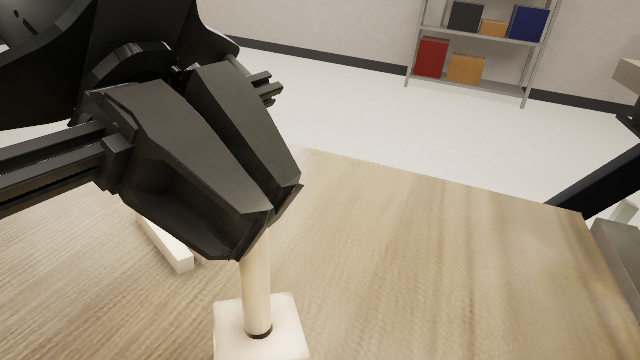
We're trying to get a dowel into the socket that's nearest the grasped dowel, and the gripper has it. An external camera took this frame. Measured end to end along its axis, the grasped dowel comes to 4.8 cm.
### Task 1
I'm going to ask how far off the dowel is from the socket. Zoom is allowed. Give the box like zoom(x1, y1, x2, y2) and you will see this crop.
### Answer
zoom(200, 210, 350, 360)
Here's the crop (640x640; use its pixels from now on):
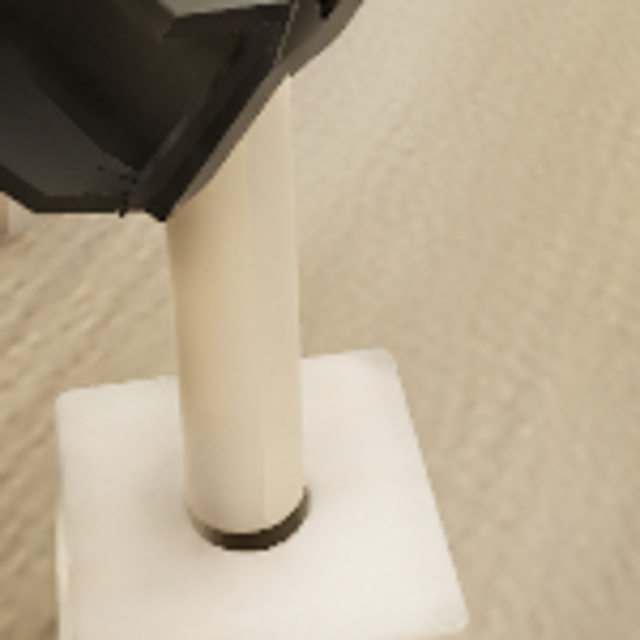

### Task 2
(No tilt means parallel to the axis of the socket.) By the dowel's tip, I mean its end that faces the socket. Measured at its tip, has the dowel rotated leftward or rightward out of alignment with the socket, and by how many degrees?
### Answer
Rightward, 5°

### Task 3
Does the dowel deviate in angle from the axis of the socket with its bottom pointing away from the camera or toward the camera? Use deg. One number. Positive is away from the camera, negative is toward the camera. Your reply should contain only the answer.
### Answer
-2

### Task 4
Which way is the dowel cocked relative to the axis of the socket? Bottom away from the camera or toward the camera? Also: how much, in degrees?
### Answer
2 degrees toward

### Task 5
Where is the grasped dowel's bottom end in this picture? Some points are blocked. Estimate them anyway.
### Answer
(246, 489)

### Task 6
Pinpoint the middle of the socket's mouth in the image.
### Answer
(248, 500)

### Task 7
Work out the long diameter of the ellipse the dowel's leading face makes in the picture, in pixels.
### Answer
120

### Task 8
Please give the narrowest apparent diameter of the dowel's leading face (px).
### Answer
89

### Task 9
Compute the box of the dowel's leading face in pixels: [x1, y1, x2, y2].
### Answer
[186, 446, 305, 536]

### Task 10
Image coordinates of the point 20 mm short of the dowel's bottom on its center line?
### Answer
(234, 291)

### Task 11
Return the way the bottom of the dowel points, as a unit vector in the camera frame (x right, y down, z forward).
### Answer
[-0.03, 0.89, 0.45]

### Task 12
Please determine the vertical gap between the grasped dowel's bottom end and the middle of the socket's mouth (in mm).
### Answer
1.6

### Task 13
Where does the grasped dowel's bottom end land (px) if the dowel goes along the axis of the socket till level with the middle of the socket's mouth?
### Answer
(245, 504)
